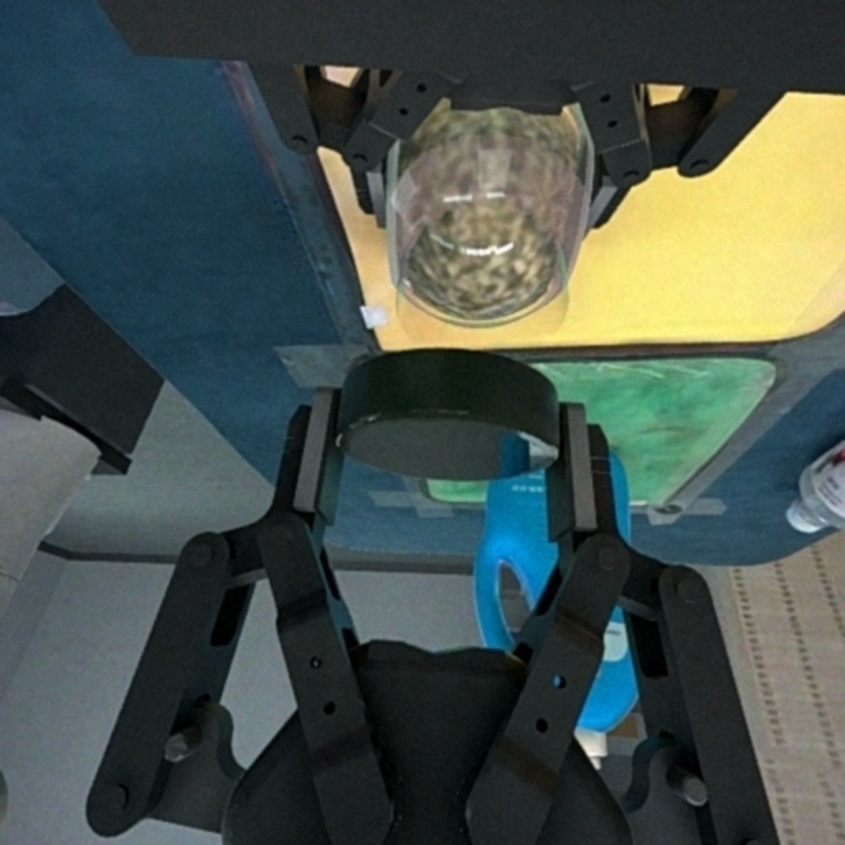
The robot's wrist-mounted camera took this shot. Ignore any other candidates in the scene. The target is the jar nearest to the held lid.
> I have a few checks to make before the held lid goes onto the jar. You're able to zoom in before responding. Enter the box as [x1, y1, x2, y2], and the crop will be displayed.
[310, 170, 640, 500]
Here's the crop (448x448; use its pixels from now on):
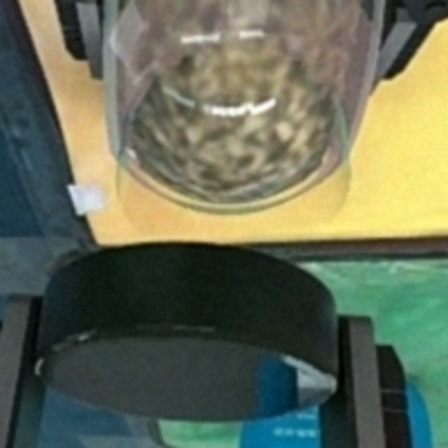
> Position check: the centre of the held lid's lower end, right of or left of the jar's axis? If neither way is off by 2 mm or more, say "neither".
Left
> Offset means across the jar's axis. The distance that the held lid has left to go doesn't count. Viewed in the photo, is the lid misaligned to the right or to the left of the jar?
Left
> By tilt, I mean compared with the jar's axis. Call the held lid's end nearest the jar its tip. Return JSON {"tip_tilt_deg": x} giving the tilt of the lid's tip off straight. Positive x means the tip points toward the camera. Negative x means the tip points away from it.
{"tip_tilt_deg": 10.6}
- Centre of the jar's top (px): x=230, y=162
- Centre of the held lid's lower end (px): x=187, y=311
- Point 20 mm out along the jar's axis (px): x=230, y=218
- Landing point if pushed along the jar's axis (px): x=195, y=160
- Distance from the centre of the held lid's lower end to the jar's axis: 9 mm
